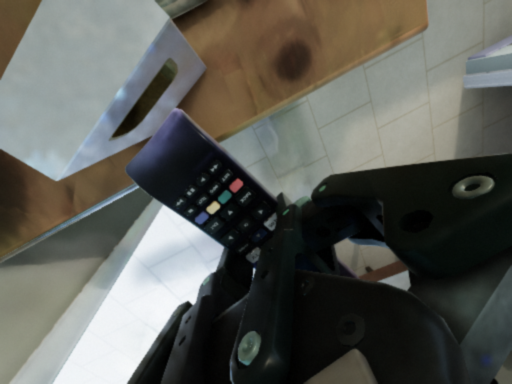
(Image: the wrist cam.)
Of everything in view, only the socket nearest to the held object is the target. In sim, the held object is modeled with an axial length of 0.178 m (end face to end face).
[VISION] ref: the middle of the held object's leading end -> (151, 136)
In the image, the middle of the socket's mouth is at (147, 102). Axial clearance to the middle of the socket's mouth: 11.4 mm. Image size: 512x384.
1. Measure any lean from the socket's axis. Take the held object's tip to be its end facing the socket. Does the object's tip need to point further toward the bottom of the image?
Yes
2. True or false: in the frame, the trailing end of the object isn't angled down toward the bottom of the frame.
False
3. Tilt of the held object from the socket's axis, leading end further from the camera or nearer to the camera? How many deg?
1 deg nearer
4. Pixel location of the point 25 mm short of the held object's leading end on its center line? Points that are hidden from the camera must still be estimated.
(190, 168)
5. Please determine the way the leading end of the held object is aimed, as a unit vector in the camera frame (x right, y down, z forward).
[-0.68, -0.63, -0.38]
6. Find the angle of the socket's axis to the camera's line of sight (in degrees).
77
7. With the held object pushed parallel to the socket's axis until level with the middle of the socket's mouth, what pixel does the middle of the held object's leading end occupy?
(130, 120)
